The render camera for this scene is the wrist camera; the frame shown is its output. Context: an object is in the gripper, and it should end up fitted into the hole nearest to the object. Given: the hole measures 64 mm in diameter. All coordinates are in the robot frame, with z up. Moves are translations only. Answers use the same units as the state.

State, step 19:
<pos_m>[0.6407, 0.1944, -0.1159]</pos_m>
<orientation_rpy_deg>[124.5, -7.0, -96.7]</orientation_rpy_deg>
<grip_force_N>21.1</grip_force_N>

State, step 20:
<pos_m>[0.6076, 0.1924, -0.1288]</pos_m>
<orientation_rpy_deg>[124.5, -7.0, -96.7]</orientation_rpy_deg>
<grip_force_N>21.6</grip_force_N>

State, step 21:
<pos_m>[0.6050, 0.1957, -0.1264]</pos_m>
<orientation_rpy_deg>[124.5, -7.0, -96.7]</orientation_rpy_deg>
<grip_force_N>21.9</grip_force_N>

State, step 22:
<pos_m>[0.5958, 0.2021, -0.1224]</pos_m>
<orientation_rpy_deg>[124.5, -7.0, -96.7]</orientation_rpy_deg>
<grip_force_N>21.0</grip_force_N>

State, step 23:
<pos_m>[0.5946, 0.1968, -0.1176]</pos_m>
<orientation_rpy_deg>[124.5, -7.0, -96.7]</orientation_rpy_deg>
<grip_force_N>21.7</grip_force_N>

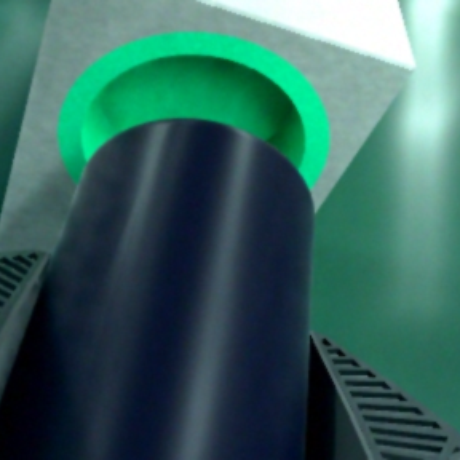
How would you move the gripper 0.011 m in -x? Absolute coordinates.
[0.5836, 0.1968, -0.1176]
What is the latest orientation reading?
[124.5, -7.0, -96.7]
